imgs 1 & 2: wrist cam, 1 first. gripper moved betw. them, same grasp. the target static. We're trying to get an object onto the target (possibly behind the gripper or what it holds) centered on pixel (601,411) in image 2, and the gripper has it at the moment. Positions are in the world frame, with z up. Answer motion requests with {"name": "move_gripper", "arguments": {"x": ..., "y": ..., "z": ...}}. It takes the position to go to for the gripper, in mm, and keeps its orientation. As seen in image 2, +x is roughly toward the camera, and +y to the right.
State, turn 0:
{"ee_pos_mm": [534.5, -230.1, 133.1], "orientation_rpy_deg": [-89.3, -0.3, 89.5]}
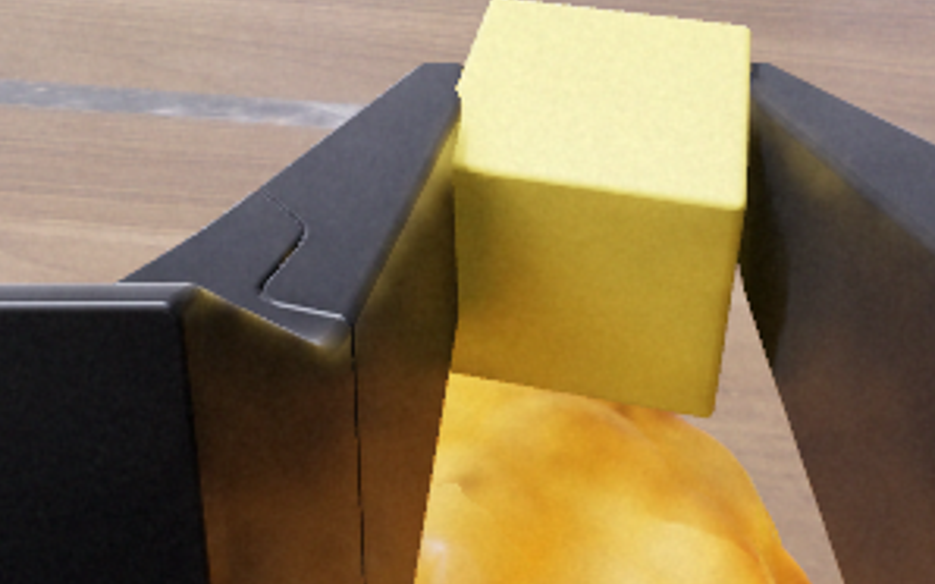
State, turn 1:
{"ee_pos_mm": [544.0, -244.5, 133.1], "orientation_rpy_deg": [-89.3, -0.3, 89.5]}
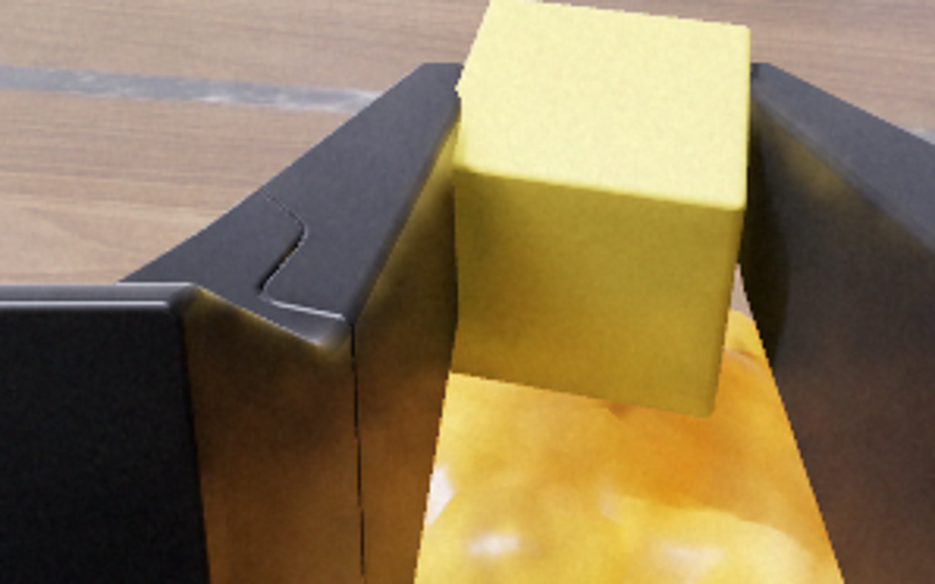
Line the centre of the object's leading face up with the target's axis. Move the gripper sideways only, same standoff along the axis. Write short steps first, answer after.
Now at [544.0, -244.5, 133.1]
Move by [3.1, 1.3, 0.0]
x: 544.0 + 3.1 = 547.1
y: -244.5 + 1.3 = -243.2
z: 133.1 + 0.0 = 133.1
Answer: {"name": "move_gripper", "arguments": {"x": 547.1, "y": -243.2, "z": 133.1}}
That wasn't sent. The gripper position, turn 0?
[534.5, -230.1, 133.1]
